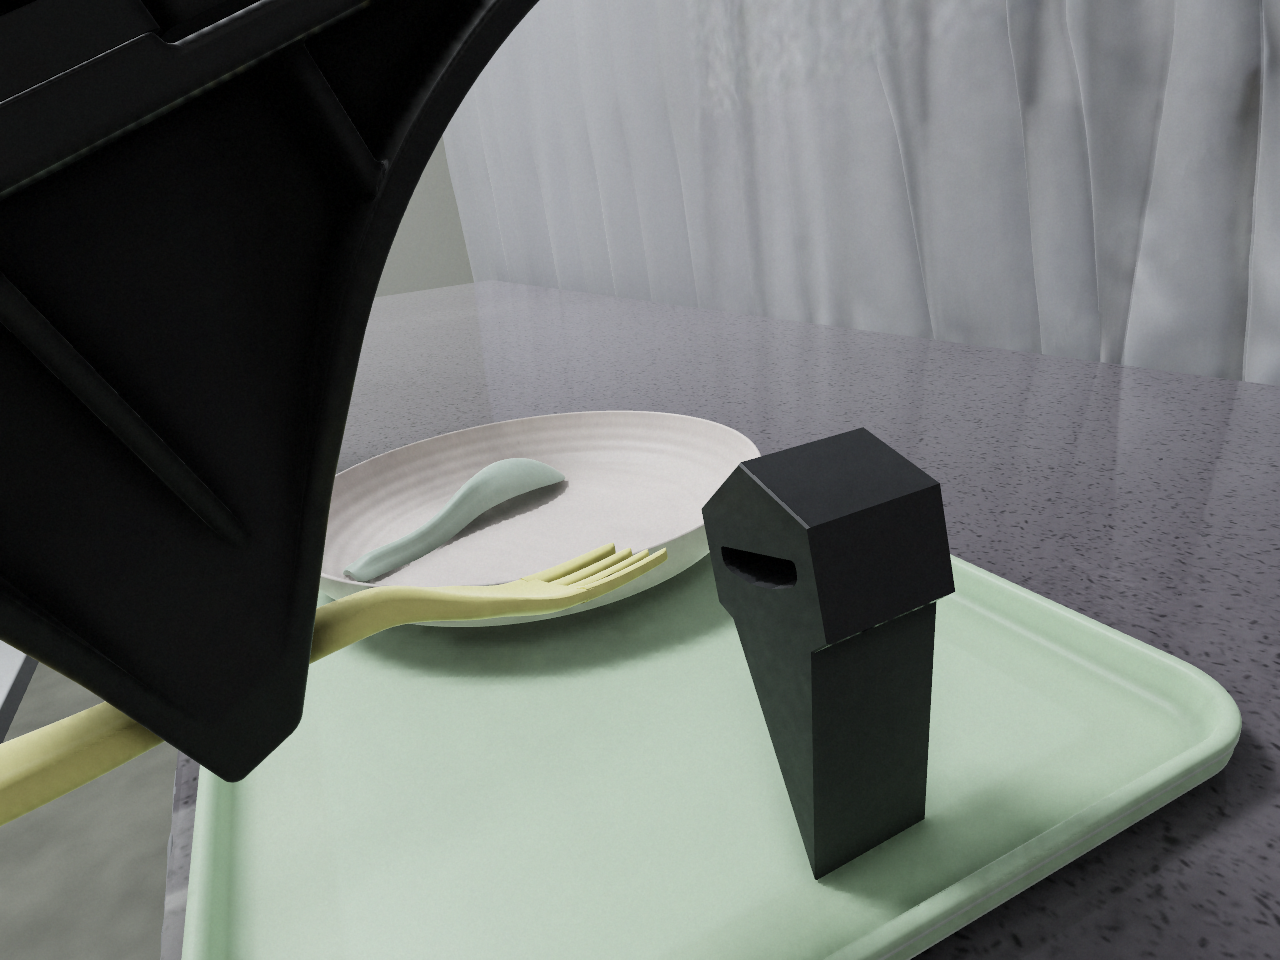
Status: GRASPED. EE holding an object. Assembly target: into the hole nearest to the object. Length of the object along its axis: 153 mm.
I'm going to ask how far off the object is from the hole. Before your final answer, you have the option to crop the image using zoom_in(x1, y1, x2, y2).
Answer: zoom_in(260, 220, 1000, 960)
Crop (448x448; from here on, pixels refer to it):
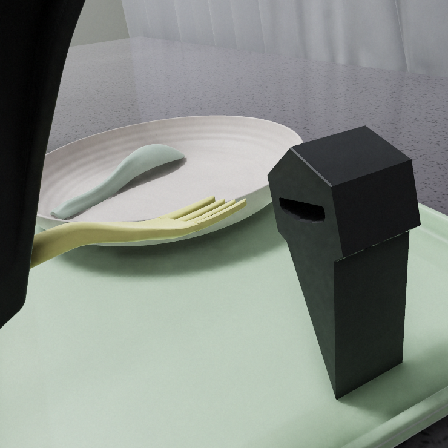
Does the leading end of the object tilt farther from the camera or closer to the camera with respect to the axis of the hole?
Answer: farther
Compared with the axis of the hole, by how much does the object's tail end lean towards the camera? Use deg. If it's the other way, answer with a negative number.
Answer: 12
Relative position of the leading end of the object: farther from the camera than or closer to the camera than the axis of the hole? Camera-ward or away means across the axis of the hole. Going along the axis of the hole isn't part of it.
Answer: farther
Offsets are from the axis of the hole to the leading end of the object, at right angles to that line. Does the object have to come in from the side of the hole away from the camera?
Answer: Yes
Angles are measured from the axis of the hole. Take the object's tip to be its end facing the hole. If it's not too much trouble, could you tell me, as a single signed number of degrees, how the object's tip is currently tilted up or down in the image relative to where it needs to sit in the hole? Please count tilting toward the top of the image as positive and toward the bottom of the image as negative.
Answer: +7°
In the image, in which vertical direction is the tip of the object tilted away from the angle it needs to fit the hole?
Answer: Up
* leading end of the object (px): [230, 201]
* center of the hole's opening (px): [301, 211]
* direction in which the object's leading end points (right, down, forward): [0.75, -0.31, 0.59]
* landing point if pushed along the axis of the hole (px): [280, 184]
